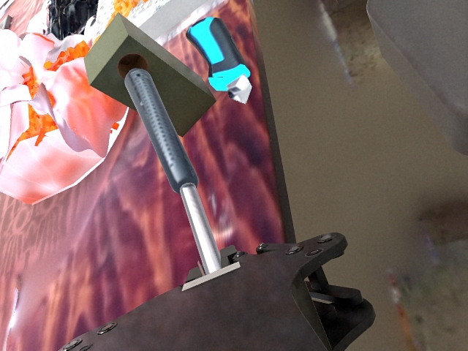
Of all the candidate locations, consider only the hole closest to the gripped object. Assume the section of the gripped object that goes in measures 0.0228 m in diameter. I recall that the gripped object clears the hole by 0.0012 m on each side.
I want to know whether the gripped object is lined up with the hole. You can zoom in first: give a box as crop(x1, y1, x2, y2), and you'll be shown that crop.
crop(90, 60, 190, 160)
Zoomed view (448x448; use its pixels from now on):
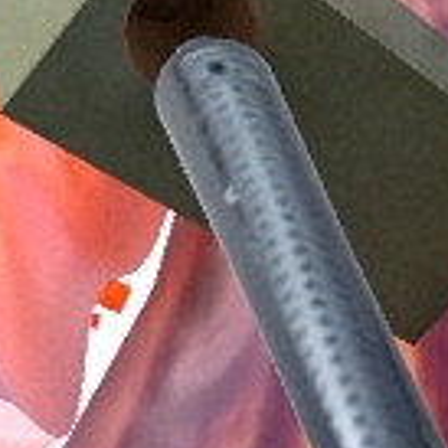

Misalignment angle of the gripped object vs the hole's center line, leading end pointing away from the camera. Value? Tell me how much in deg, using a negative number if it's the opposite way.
+1

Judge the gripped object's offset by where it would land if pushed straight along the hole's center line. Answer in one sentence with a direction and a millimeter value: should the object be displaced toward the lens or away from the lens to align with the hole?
It should be displaced 6.0 mm toward the lens.

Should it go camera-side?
Yes.
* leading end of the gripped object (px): (206, 70)
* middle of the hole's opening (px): (193, 35)
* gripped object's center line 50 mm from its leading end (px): (261, 207)
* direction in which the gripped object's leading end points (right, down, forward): [-0.38, -0.67, 0.64]
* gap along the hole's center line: 3.3 mm
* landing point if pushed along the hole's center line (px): (202, 62)
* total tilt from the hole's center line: 1°
